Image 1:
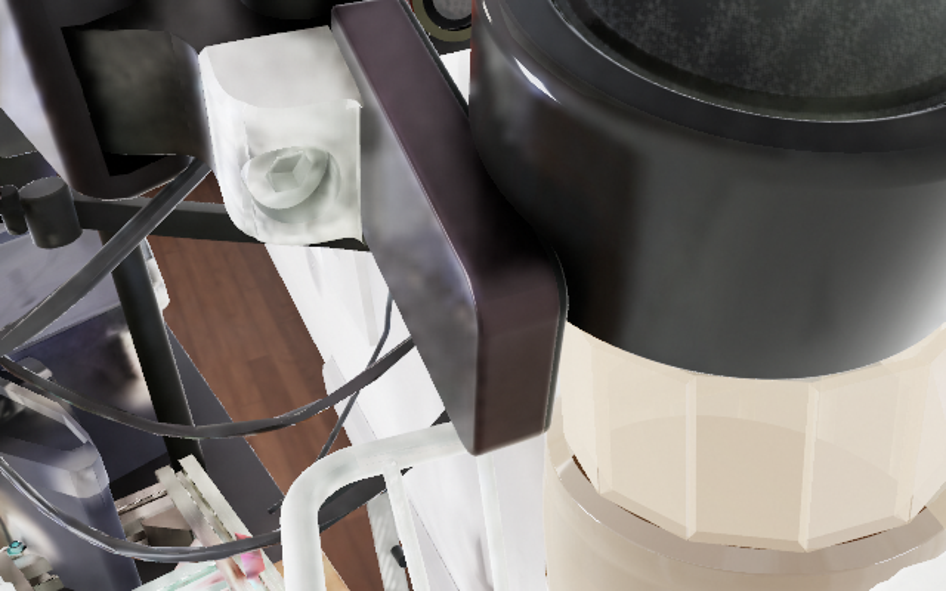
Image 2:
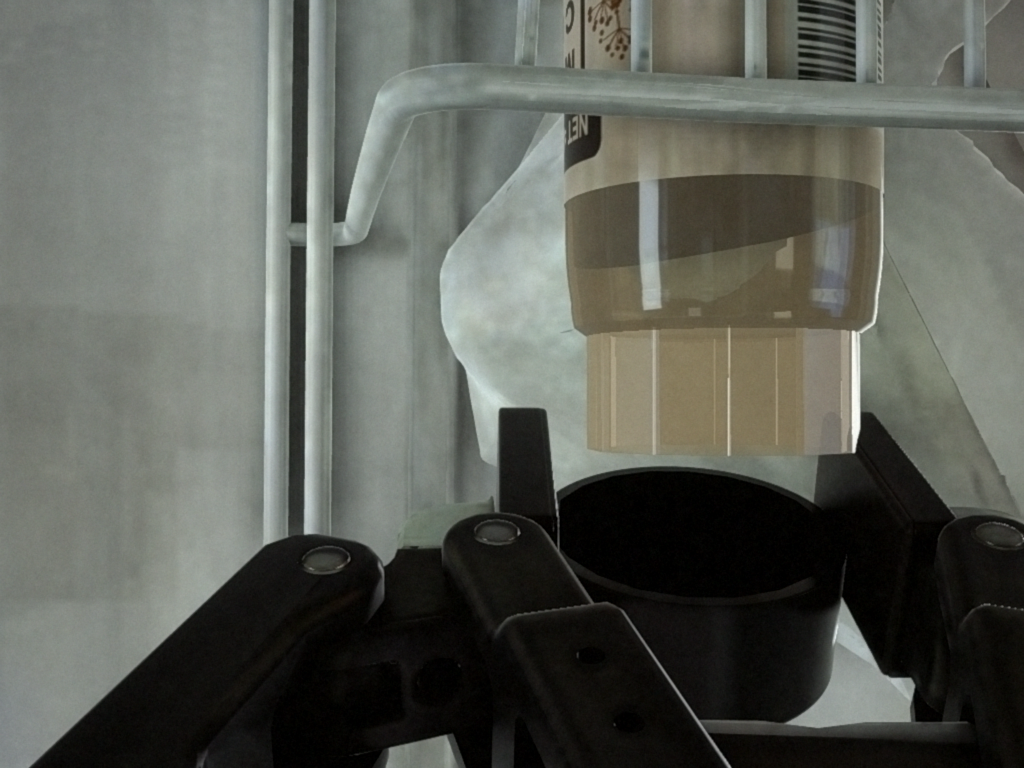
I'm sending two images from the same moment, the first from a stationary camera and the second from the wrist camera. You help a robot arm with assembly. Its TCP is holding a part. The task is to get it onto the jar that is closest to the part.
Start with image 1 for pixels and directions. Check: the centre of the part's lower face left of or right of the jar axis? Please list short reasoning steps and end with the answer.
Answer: Leading end at (718, 180), jar at (756, 273)
Gap along the axis ≈ 10.9 mm
Pushed straight on, it lands at (717, 288)
Its miss has a component of 38.3 px left
Scale that way ≈ 11.1 px/mm
Offset = 38.3 / 11.1 = 3.5 mm
Answer: left
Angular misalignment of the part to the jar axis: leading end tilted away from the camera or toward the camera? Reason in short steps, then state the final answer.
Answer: If it were straight, the part would be seen about 66° from end-on
It's seen about 50° from end-on
Its back end leans 66 - 50 = 16° toward the camera, so its leading end points away from the camera
Answer: away
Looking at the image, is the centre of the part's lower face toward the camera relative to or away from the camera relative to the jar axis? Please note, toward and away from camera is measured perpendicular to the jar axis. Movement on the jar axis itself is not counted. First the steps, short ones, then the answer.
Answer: Image 1: leading end at (718, 180), jar at (756, 273)
Image 2: leading end at (688, 527), jar at (720, 450)
Let g be the gap along the axis, d the offset away from image 1's camera, and s the offset to the right in image 1
s ≈ -3.4 mm
In image 1 it looks 8.1 mm out along the axis: 0.87 g + 0.49 d + 0.01 s = 8.1
In image 2 it looks -4.5 mm across the axis (right is positive): 0.72 d + 0.7 s = -4.5
Solving: g = 11.0 mm, d = -2.9 mm
Answer: toward
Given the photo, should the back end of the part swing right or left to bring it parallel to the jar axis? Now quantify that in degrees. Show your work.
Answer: Leading end at (718, 180)
10 mm back along its center line: (743, 86)
If it were straight, that would be at (719, 68)
The difference has a component of 24.9 px right
At about 12.7 px/mm, that's 24.9 / 12.7 = 2.0 mm
Its back end leans asin(2.0 / 10) = 12° that way, so its leading end points left
Answer: left, 12 degrees
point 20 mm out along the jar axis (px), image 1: (762, 66)
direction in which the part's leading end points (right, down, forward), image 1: [-0.03, 0.67, 0.75]
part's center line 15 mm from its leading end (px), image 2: (681, 618)
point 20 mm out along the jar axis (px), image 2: (719, 591)
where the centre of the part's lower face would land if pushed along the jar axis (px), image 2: (688, 450)
